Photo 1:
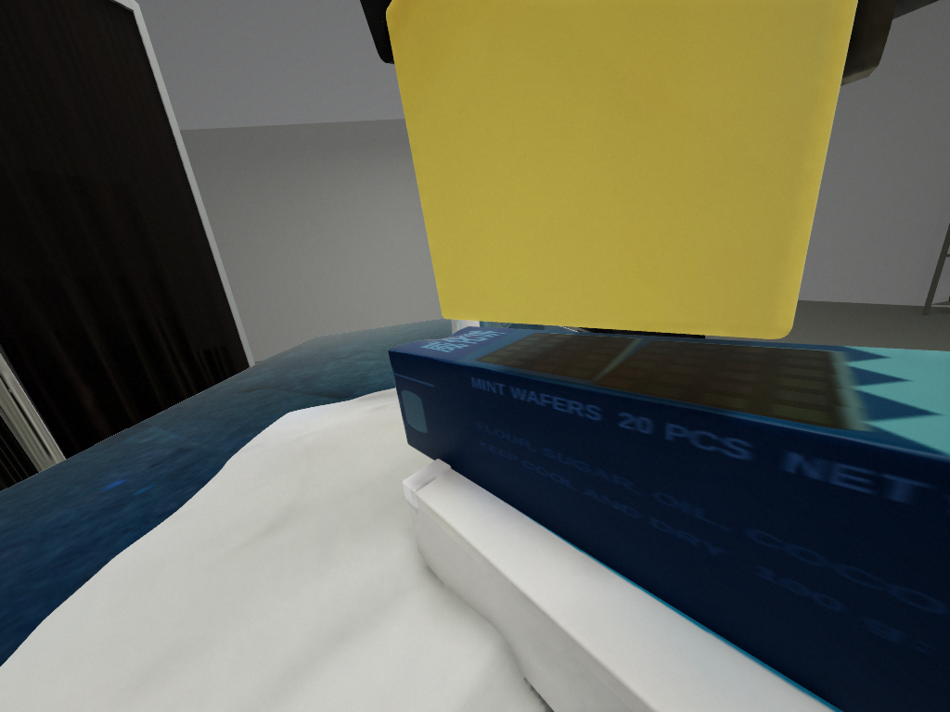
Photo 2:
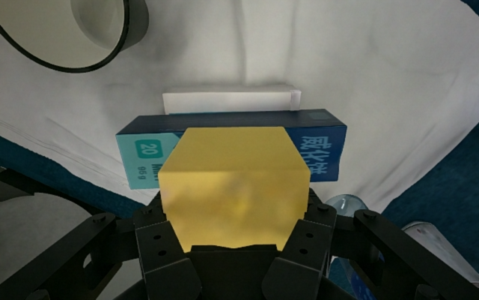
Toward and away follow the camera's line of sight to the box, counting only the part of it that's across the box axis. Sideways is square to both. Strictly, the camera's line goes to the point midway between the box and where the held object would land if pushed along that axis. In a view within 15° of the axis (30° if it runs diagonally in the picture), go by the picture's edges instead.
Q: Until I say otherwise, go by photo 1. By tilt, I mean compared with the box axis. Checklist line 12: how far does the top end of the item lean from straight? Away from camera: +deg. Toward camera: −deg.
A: -4°
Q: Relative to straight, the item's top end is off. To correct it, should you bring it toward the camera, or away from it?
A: away
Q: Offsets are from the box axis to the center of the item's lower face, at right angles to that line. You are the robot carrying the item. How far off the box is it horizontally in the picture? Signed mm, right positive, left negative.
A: -2.2 mm
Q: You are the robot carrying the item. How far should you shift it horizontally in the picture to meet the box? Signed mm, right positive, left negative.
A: +2.2 mm
